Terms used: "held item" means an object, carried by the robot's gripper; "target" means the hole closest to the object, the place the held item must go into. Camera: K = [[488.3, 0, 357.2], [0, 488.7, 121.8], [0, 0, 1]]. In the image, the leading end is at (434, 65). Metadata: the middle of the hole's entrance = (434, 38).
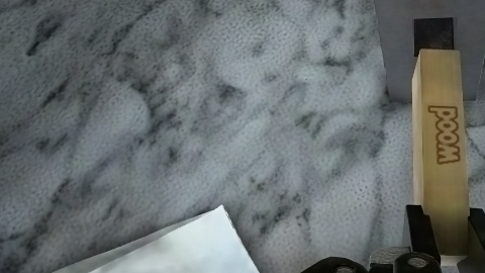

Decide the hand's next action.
Roll the object 9° counterclockwise, as seen from its rear end. Then push it straight in.

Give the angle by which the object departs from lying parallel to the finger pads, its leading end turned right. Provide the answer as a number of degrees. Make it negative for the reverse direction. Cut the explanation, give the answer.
-1

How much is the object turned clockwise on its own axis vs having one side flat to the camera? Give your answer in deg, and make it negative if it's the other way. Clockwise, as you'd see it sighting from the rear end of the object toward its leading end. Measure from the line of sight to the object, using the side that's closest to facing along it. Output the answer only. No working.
11

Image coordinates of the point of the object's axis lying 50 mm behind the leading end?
(439, 189)

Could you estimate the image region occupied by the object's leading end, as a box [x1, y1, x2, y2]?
[411, 48, 460, 81]

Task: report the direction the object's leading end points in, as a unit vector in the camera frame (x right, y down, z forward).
[0.03, -0.92, 0.40]

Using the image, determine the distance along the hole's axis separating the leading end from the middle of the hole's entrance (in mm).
12.3 mm

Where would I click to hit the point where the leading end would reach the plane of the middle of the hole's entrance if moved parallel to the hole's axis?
(433, 39)

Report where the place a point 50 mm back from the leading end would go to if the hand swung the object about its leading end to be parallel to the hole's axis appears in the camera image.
(436, 189)
